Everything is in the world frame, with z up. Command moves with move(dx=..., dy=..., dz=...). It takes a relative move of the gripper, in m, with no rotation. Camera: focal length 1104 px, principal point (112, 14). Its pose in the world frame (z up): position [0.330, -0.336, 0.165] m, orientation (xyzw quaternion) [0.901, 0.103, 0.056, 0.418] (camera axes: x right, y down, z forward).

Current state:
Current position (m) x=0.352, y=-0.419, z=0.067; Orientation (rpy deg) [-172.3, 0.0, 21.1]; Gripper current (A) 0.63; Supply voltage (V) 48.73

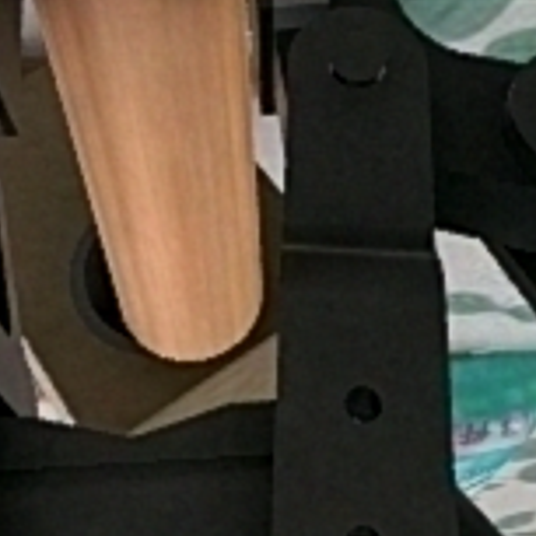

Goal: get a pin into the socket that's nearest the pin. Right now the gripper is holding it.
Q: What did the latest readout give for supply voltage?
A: 48.73 V

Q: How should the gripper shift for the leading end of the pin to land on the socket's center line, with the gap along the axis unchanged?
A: move(dx=-0.006, dy=-0.002, dz=-0.007)
